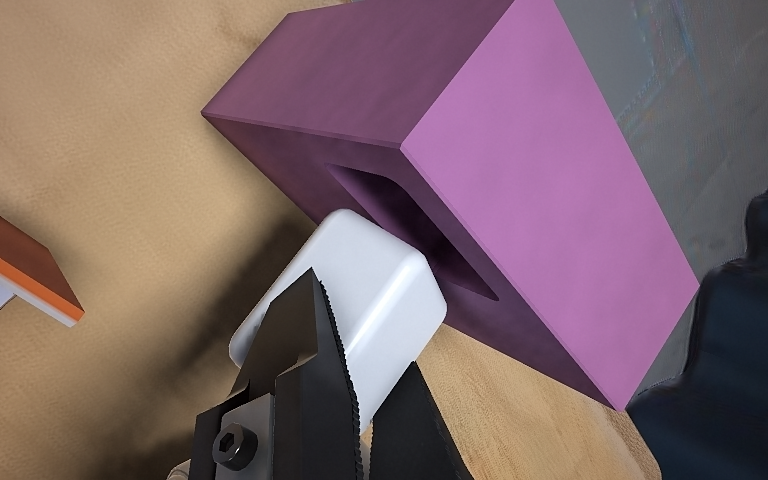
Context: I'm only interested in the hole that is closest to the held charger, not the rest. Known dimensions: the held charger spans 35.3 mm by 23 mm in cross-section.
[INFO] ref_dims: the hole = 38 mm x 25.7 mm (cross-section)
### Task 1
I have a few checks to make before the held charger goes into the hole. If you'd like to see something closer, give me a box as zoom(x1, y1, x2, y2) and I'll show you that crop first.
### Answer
zoom(280, 120, 560, 400)
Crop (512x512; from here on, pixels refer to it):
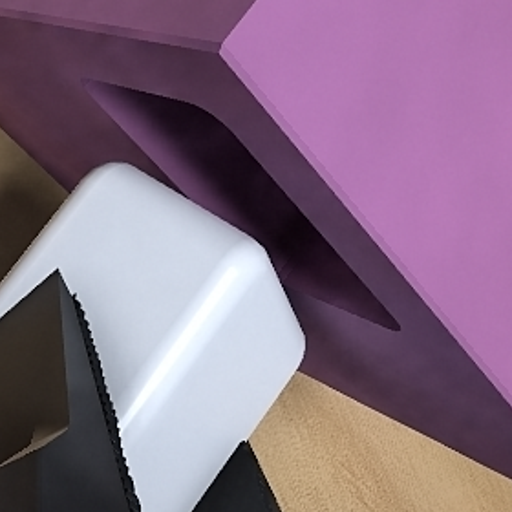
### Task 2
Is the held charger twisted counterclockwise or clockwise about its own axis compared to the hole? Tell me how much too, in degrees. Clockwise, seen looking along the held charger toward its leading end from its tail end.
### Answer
Clockwise, 29°
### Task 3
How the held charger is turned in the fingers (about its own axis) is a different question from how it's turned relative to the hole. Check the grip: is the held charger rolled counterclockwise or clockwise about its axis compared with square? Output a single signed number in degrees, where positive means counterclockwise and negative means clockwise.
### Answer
-25
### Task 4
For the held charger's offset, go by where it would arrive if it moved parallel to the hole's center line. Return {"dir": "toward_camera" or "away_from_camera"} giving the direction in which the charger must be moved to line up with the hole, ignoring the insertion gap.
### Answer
{"dir": "toward_camera"}
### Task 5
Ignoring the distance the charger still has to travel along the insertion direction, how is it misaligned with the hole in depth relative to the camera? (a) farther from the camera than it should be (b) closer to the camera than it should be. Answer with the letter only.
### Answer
a
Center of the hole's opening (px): [241, 207]
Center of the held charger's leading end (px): [221, 248]
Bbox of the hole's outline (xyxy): [69, 73, 412, 339]
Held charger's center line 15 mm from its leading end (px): [145, 350]
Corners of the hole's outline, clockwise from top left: [69, 73], [211, 107], [412, 339], [263, 276]
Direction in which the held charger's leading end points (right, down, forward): [0.59, -0.78, 0.21]
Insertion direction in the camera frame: [0.59, -0.78, 0.21]
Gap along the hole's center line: 1.9 mm
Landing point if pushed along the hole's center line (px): [230, 235]
